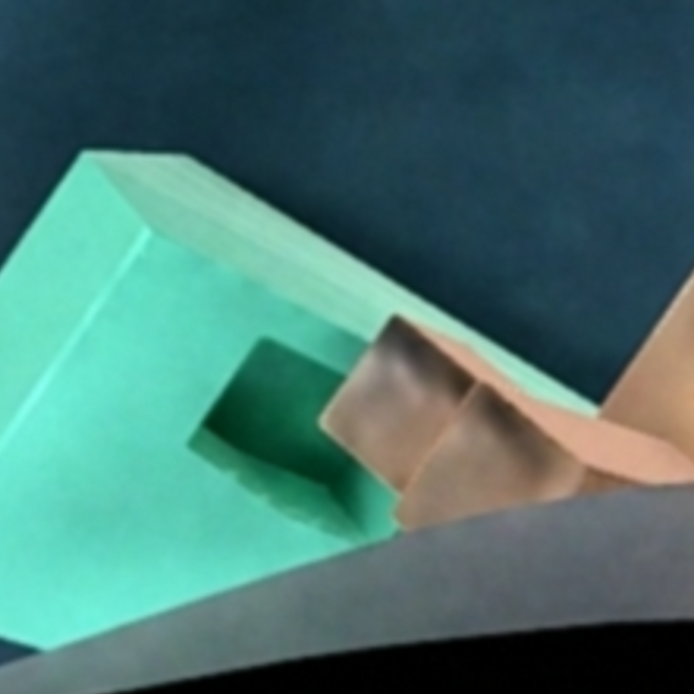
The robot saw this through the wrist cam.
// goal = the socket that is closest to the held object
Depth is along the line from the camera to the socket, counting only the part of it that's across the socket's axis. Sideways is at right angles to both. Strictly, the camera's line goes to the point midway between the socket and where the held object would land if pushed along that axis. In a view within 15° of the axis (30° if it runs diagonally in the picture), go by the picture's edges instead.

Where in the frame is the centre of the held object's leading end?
(426, 406)
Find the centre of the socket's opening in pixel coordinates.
(323, 449)
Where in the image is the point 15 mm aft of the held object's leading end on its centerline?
(516, 484)
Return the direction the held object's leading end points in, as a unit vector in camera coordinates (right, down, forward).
[-0.72, -0.49, 0.50]
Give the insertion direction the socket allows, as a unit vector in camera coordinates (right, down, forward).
[-0.57, -0.39, 0.72]
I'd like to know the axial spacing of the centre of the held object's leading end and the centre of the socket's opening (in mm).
9.1 mm
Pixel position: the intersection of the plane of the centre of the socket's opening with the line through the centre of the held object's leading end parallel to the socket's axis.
(391, 370)
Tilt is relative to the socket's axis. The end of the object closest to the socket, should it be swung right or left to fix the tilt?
It should be swung right.
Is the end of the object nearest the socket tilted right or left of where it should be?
left
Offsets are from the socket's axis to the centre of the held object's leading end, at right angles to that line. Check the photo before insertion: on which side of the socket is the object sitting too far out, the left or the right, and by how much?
The right, 11.0 mm
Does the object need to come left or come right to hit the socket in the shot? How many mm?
Left, 11.0 mm
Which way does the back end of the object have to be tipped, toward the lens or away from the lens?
Toward the lens
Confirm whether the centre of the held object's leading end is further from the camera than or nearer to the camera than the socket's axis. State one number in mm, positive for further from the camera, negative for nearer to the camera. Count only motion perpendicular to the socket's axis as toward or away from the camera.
-2.2
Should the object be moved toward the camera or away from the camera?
away from the camera
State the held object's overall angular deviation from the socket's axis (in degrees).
17 deg
